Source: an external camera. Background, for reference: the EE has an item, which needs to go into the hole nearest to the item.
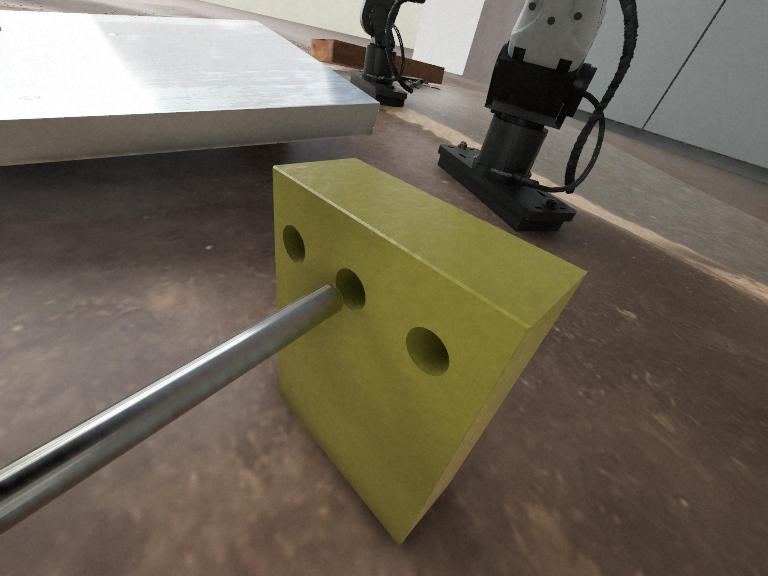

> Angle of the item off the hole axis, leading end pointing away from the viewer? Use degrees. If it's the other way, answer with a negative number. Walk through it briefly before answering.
If it were straight, the item would be seen about 59° from end-on
It's seen about 58° from end-on
Its tail end leans 59 - 58 = 1° toward the viewer, so its leading end points away from the viewer
So: +1

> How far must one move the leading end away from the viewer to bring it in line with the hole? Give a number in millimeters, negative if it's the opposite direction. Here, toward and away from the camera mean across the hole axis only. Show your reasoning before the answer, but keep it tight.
Leading end at (335, 295), hole at (349, 289)
Gap along the axis ≈ 4.8 mm
Pushed straight in, it lands at (350, 289)
Its miss has a component of 0.5 px toward the viewer
Scale that way ≈ 2.25 px/mm
Offset = 0.5 / 2.25 = 0.2 mm
So: +0.2

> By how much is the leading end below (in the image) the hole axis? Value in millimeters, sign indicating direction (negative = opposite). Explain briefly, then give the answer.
Leading end at (335, 295), hole at (349, 289)
Gap along the axis ≈ 4.8 mm
Pushed straight in, it lands at (350, 289)
Its miss has a component of 0.5 px toward the top of the picture
Scale that way ≈ 3.98 px/mm
Offset = 0.5 / 3.98 = 0.1 mm
So: -0.1

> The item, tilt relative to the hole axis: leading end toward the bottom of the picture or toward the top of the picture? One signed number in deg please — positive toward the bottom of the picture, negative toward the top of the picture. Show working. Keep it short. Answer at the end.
Leading end at (335, 295)
50 mm back along its center line: (81, 451)
If it were straight, that would be at (60, 413)
The difference has a component of 42.6 px toward the bottom of the picture
At about 6.94 px/mm, that's 42.6 / 6.94 = 6.1 mm
Its tail end leans asin(6.1 / 50) = 7° that way, so its leading end points toward the top of the picture
So: -7

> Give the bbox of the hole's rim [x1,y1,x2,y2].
[335, 268, 365, 311]

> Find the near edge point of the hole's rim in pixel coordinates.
(362, 284)

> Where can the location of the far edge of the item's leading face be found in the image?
(327, 298)

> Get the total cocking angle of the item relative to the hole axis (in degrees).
7 degrees
